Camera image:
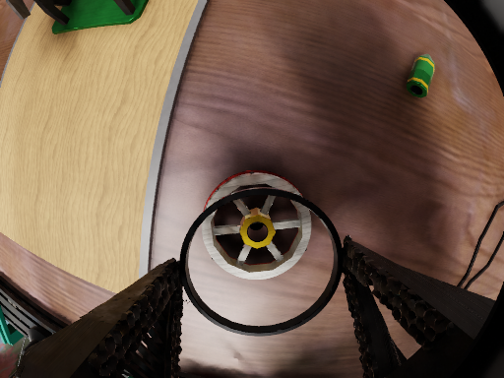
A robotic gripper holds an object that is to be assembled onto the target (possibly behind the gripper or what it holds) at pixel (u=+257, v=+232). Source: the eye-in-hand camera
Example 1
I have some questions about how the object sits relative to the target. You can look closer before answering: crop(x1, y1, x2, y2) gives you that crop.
crop(130, 100, 400, 370)
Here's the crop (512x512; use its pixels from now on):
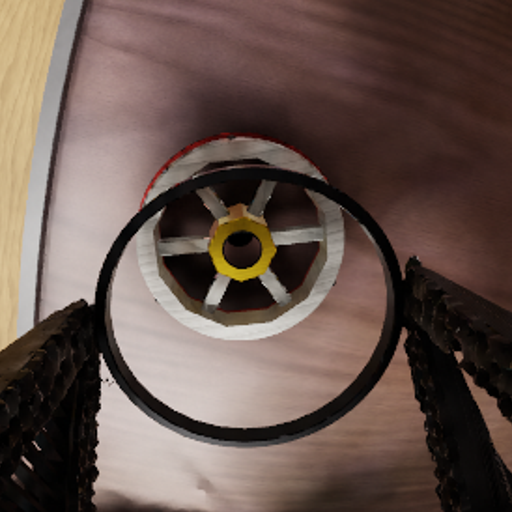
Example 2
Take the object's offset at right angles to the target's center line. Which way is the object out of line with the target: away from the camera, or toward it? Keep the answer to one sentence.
It is out of line away from the camera.
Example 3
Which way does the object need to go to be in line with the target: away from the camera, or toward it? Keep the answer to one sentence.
It needs to go toward the camera.
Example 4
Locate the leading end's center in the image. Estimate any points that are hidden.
[251, 317]
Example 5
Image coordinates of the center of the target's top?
[242, 250]
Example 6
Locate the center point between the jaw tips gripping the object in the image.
[250, 308]
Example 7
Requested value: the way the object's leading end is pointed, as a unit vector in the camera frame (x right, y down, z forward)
[-0.02, -0.08, 1.00]
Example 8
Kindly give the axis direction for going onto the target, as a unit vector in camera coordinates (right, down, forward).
[-0.02, -0.08, 1.00]
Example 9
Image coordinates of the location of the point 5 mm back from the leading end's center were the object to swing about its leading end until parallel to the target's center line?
[252, 326]
